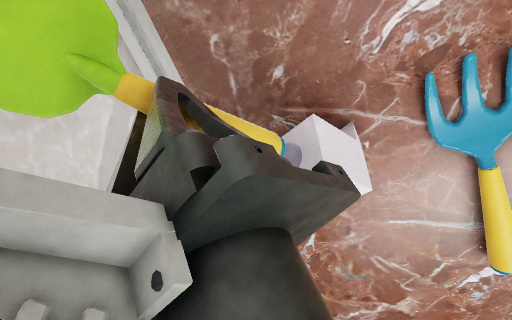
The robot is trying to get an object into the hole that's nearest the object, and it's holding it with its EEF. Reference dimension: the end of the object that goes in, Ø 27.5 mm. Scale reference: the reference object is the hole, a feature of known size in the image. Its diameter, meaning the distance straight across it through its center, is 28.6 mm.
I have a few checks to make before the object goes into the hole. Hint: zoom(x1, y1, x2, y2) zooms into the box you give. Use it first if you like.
zoom(160, 40, 340, 220)
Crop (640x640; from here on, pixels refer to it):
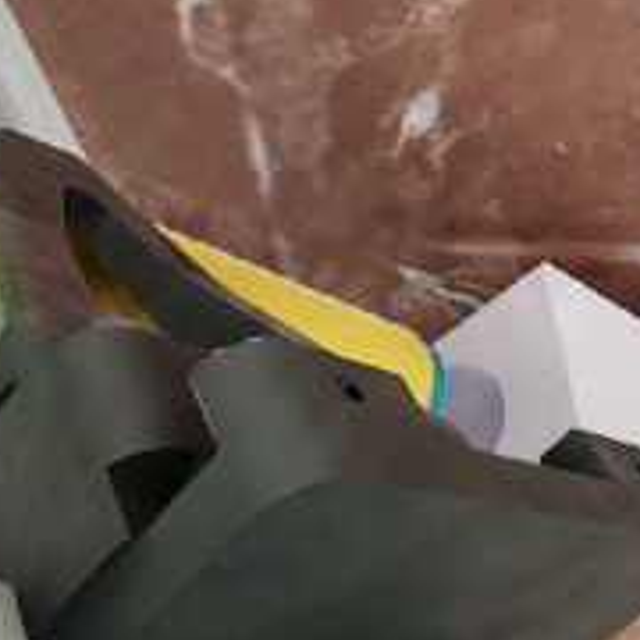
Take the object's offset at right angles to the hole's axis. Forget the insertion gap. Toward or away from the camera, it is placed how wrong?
Too far away from the camera
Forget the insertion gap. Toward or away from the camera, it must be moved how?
Toward the camera
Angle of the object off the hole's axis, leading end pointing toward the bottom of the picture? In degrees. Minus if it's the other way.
0.4
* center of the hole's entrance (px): (449, 432)
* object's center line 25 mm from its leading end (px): (297, 360)
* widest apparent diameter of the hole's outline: 148 px
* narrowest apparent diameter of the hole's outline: 94 px
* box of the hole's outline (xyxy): [399, 363, 504, 503]
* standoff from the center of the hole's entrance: 11 mm
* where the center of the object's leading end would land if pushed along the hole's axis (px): (439, 425)
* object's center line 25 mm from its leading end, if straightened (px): (296, 360)
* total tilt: 0.7 deg
